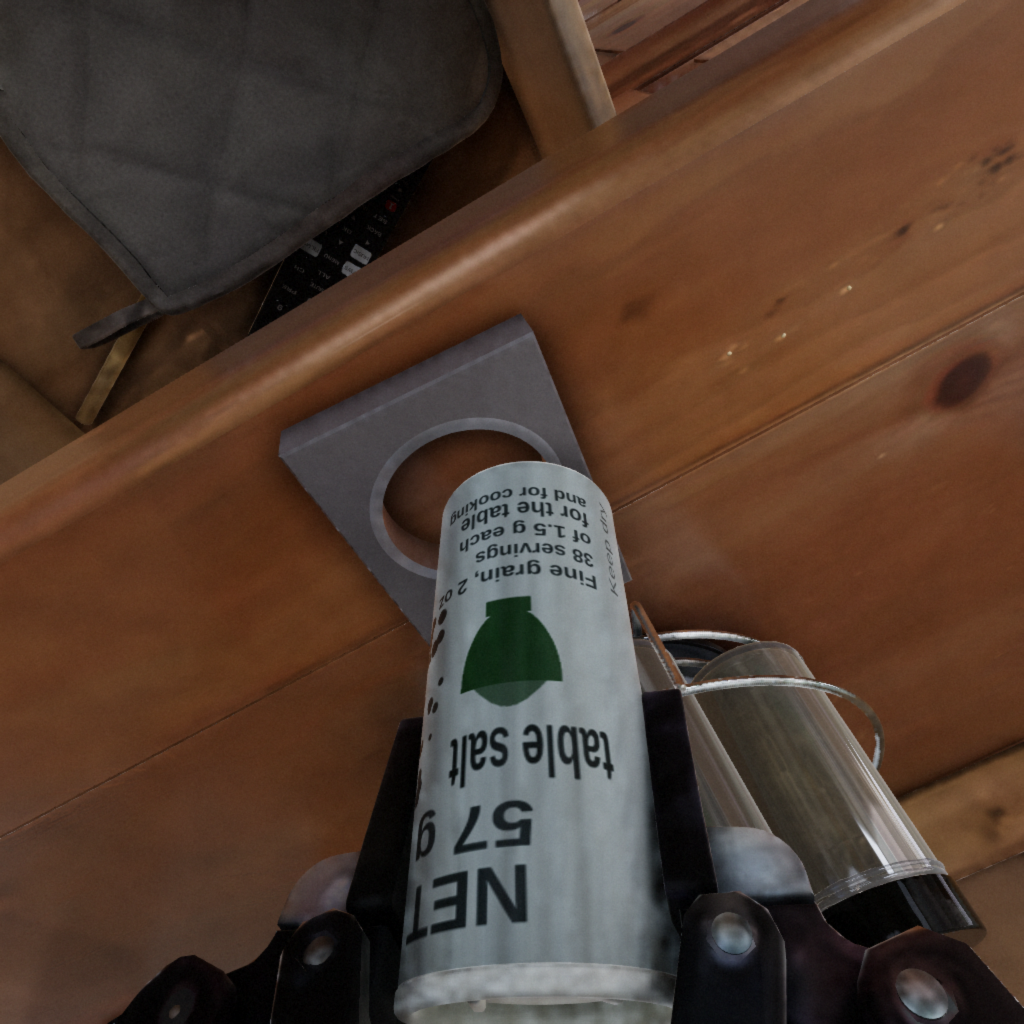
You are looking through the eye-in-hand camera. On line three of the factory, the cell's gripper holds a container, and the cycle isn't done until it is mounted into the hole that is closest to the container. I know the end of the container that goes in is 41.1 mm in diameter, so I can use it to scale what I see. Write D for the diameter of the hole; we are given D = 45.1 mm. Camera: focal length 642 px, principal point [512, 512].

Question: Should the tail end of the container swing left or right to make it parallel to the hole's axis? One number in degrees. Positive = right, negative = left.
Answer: 15
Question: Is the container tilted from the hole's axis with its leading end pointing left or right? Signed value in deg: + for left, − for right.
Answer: -15
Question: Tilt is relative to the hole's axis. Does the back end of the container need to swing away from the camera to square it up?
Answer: No
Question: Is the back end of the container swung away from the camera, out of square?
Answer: Yes
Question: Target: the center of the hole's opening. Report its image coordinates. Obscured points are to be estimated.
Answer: [471, 506]
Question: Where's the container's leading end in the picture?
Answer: [527, 521]
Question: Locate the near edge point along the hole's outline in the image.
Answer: [443, 435]
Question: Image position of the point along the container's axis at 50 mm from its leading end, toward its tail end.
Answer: [532, 713]
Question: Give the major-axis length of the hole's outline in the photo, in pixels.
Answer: 175 px
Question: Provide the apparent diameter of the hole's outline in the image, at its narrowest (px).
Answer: 139 px
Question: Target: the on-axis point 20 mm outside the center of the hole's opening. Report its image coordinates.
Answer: [485, 555]
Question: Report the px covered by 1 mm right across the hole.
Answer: 3.9
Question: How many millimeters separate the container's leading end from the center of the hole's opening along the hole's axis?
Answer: 13.3 mm
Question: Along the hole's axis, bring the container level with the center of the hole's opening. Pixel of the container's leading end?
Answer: [514, 491]
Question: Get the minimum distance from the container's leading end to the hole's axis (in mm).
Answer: 12.0 mm
